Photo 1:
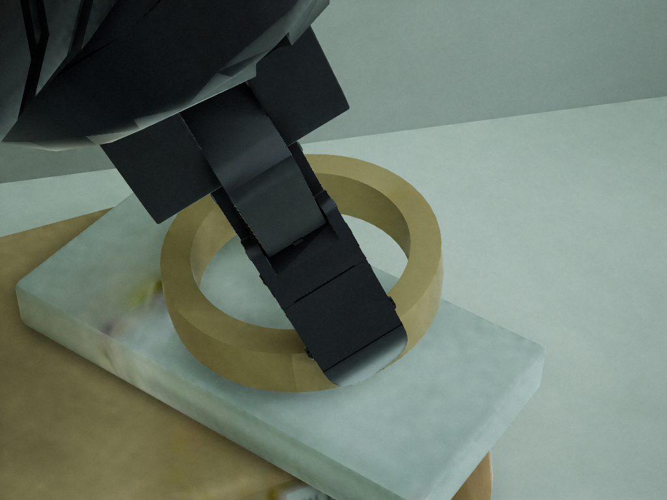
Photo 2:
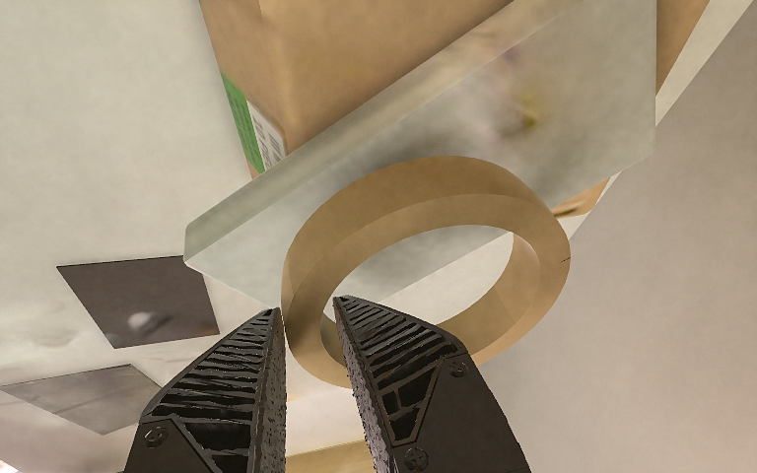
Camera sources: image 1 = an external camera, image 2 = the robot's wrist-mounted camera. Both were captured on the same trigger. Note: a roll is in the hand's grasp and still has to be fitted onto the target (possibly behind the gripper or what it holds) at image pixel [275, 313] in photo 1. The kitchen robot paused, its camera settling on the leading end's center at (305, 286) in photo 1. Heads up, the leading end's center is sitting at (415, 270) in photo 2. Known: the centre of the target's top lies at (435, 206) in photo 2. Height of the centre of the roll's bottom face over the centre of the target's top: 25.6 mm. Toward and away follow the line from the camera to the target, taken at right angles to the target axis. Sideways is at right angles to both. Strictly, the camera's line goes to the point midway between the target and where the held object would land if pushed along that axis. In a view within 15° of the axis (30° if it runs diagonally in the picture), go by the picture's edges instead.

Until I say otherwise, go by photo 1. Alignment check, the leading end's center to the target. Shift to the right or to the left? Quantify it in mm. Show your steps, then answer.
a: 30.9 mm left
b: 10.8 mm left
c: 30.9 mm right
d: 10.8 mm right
Leading end at (305, 286), target at (275, 313)
Gap along the axis ≈ 25.6 mm
Pushed straight on, it lands at (304, 337)
Its miss has a component of 29.3 px to the right
Scale that way ≈ 2.72 px/mm
Offset = 29.3 / 2.72 = 10.8 mm
Final answer: b
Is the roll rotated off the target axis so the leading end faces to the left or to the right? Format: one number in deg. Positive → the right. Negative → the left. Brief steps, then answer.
Leading end at (305, 286)
10 mm back along its center line: (302, 266)
If it were straight, that would be at (305, 265)
The difference has a component of 2.8 px to the left
At about 2.88 px/mm, that's 2.8 / 2.88 = 1.0 mm
Its rear end leans asin(1.0 / 10) = 6° that way, so its leading end points to the right
Final answer: 6
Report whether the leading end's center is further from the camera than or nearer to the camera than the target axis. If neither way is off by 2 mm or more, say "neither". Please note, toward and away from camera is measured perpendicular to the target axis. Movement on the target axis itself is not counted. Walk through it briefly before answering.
Photo 1: leading end at (305, 286), target at (275, 313)
Photo 2: leading end at (415, 270), target at (435, 206)
Let g be the gap along the axis, d the offset away from photo 1's camera, and s the offset to the right in photo 1
s ≈ 10.8 mm
In photo 1 it looks 9.4 mm out along the axis: 0.72 g + 0.7 d - 0.01 s = 9.4
In photo 2 it looks -16.5 mm across the axis (right is positive): 0.67 d - 0.74 s = -16.5
Solving: g = 25.6 mm, d = -12.7 mm
Final answer: nearer
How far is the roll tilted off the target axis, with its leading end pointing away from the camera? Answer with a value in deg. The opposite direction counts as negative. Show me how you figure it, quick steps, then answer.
If it were straight, the roll would be seen about 47° from end-on
It's seen about 44° from end-on
Its rear end leans 47 - 44 = 3° nearer to the camera, so its leading end points further from the camera
Final answer: 3
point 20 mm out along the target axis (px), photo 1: (275, 273)
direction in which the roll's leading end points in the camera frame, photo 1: [0.07, 0.71, 0.70]
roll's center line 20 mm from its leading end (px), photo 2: (433, 313)
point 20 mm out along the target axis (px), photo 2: (453, 242)
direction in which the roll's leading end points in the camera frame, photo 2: [-0.23, -0.65, 0.72]
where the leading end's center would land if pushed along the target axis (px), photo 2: (396, 221)
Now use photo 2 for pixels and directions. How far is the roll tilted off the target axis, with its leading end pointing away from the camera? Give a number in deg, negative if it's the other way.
6
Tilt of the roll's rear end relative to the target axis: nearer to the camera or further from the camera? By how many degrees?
nearer, 6°
